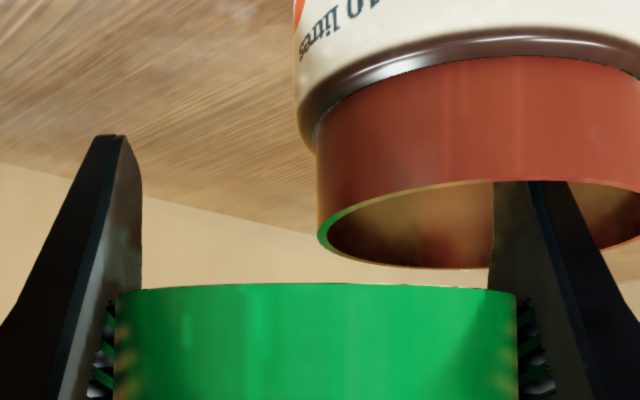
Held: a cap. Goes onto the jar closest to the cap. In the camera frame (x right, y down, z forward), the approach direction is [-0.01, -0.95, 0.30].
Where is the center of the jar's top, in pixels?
(486, 233)

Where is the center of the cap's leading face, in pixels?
(316, 298)

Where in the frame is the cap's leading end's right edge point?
(513, 296)

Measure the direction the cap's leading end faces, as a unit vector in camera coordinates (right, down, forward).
[0.00, -0.98, 0.19]

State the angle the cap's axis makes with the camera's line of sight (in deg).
86°

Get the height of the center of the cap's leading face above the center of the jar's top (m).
0.010 m

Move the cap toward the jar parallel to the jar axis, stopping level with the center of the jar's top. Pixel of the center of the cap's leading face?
(315, 240)

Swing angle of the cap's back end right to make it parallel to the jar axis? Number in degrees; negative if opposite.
+1

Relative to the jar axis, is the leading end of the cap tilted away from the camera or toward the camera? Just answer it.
toward

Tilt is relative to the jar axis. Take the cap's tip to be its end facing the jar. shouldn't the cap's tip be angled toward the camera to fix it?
no

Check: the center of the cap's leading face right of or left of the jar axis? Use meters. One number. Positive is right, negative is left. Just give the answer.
-0.030

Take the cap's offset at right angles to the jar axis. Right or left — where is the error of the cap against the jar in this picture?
Left
